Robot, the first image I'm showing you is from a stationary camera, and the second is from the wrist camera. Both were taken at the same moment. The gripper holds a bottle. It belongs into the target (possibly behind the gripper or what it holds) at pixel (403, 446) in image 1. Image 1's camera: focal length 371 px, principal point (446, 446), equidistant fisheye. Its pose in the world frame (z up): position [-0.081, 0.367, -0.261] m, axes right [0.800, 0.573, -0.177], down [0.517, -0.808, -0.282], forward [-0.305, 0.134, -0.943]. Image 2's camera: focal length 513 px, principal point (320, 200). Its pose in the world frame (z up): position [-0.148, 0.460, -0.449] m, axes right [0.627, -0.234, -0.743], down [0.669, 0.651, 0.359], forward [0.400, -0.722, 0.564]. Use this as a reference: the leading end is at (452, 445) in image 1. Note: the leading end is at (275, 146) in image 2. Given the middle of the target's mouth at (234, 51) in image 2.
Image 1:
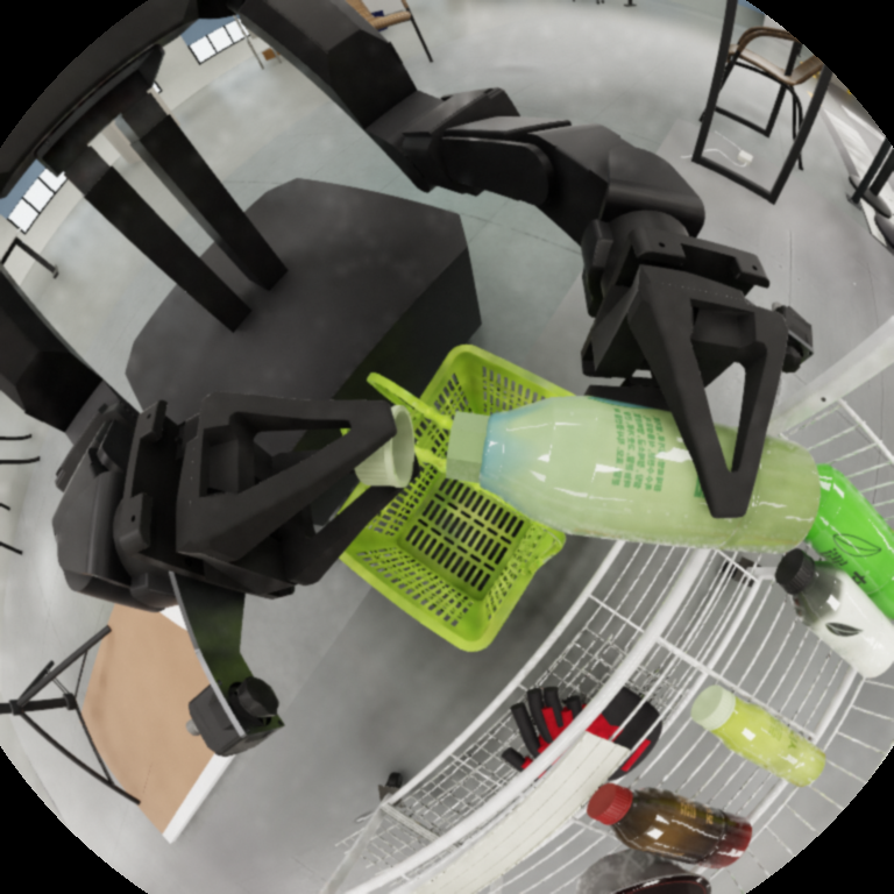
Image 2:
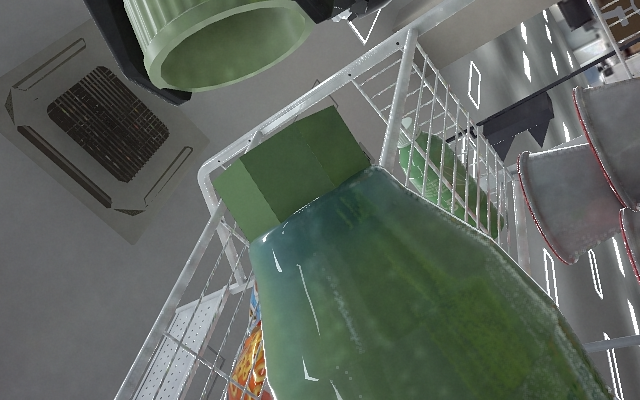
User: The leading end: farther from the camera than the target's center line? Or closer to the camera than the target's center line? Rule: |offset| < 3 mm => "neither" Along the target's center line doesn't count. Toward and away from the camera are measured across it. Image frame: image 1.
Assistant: neither

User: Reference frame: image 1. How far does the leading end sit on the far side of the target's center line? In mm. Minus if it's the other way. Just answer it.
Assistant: 0.0

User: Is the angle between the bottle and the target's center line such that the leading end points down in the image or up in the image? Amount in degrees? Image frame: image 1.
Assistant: 10 degrees up

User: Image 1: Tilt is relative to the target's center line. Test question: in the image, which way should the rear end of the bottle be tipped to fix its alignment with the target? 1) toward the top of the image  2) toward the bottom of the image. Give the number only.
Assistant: 1

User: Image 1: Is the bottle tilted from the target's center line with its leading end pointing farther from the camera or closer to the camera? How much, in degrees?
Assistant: 3 degrees closer
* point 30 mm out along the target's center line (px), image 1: (480, 444)
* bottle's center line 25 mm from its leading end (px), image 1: (517, 455)
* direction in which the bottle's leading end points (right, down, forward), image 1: [-0.98, -0.15, 0.12]
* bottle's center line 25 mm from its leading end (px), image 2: (349, 261)
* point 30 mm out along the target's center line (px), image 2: (298, 199)
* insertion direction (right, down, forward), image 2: [-0.40, -0.91, 0.07]
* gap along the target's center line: 19.4 mm
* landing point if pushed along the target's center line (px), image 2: (234, 50)
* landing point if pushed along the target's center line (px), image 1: (403, 446)

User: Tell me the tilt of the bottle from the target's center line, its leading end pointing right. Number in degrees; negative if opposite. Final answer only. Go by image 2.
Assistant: -9

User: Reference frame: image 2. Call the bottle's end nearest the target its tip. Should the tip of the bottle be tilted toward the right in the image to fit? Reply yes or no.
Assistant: yes

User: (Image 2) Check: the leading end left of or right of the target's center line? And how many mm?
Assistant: 0.0 mm
